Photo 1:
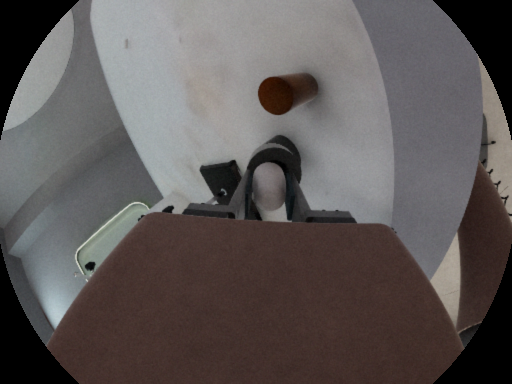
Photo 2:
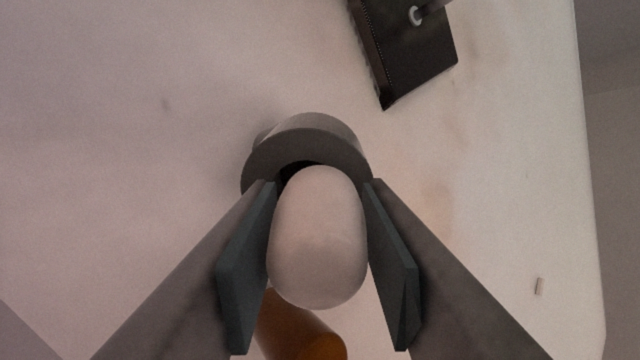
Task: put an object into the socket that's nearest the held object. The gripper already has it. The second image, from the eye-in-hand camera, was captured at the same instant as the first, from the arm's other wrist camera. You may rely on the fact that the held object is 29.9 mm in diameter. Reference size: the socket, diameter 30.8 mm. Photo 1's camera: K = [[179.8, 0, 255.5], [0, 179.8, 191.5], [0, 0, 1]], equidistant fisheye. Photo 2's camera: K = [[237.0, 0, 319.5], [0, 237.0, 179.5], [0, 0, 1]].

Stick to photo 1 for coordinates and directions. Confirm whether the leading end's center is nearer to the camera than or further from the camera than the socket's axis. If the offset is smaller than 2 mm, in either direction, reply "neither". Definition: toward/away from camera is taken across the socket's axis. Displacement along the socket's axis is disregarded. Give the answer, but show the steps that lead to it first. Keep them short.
Photo 1: leading end at [268, 176], socket at [274, 175]
Photo 2: leading end at [320, 200], socket at [307, 195]
Let g be the gap along the axis, d the offset away from photo 1's camera, and s the offset to the right in photo 1
s ≈ -5.4 mm
In photo 1 it looks -0.4 mm out along the axis: 0.3 g + 0.95 d + 0.05 s = -0.4
In photo 2 it looks 1.2 mm out along the axis: 0.48 g - 0.79 d + 0.38 s = 1.2
Solving: g = 4.3 mm, d = -1.5 mm
Answer: neither
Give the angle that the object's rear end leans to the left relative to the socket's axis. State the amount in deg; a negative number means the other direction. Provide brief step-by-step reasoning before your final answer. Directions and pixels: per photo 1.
Leading end at [268, 176]
30 mm back along its center line: [269, 191]
If it were straight, that would be at [270, 187]
The difference has a component of 1.8 px to the left
At about 1.23 px/mm, that's 1.8 / 1.23 = 1.5 mm
Its rear end leans asin(1.5 / 30) = 3° that way, so its leading end points to the right
Answer: 3
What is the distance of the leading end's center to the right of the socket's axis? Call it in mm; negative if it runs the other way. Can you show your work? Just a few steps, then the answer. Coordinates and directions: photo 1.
Leading end at [268, 176], socket at [274, 175]
Gap along the axis ≈ 4.3 mm
Pushed straight in, it lands at [268, 175]
Its miss has a component of 5.5 px to the left
Scale that way ≈ 1.01 px/mm
Offset = 5.5 / 1.01 = 5.4 mm
Answer: -5.4
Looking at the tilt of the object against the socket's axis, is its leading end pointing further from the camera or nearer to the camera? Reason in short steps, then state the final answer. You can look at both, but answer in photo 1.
If it were straight, the object would be seen about 17° from end-on
It's seen about 25° from end-on
Its rear end leans 25 - 17 = 8° further from the camera, so its leading end points nearer to the camera
Answer: nearer
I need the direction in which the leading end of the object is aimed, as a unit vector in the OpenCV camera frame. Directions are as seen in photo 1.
[0.04, -0.49, 0.87]
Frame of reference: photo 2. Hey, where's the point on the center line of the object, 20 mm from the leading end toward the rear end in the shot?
[318, 225]
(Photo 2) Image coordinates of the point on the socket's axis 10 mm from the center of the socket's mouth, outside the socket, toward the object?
[304, 208]
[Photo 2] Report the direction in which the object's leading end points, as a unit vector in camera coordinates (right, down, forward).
[0.02, -0.30, 0.95]
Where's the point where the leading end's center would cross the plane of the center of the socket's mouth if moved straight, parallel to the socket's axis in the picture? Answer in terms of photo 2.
[320, 195]
